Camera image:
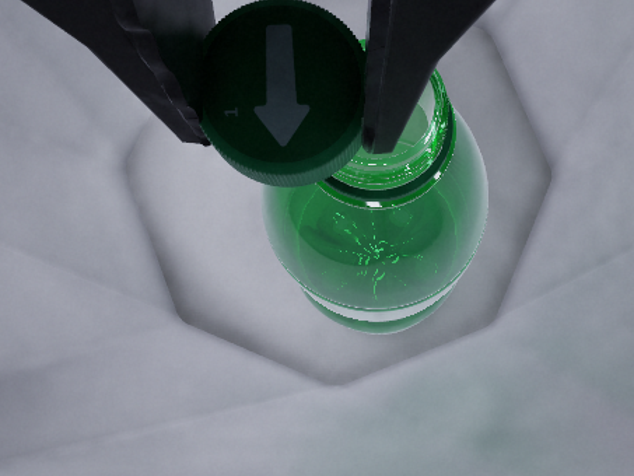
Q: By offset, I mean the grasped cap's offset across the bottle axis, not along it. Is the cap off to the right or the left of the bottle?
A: It's off to the left.
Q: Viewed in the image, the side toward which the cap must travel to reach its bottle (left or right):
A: Right
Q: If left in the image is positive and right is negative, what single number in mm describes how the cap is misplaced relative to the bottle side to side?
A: +16 mm
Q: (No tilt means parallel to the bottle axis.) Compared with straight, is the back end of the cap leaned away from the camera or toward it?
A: Toward the camera
